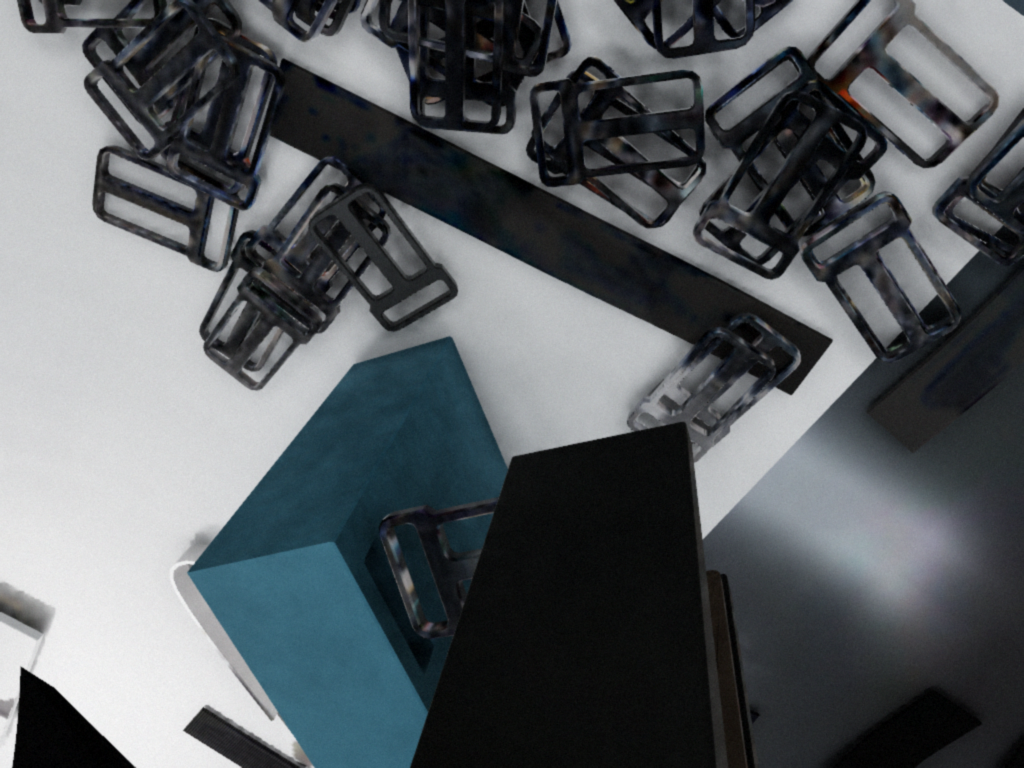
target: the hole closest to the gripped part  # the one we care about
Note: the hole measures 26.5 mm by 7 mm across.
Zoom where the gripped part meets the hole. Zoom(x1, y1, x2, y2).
zoom(250, 418, 600, 768)
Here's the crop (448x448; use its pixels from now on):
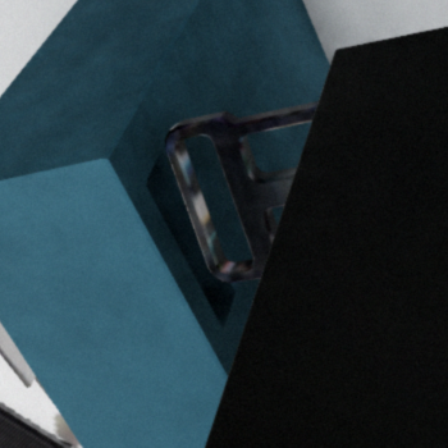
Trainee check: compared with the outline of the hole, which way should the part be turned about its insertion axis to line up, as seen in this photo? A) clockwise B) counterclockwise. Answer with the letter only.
B
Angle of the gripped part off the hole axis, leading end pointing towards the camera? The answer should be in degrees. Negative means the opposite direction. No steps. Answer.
0
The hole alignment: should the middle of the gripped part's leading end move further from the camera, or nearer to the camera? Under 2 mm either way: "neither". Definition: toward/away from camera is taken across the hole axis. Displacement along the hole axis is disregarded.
further
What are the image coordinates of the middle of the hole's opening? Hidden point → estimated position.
[192, 241]
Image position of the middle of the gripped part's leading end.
[189, 206]
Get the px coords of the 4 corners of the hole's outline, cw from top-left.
[161, 150], [235, 292], [223, 329], [144, 183]
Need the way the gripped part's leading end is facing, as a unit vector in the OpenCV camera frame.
[-0.92, 0.25, 0.29]
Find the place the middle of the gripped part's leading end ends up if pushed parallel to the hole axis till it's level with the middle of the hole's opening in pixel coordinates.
[147, 214]
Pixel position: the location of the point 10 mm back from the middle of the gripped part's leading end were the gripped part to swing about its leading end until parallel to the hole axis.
[260, 192]
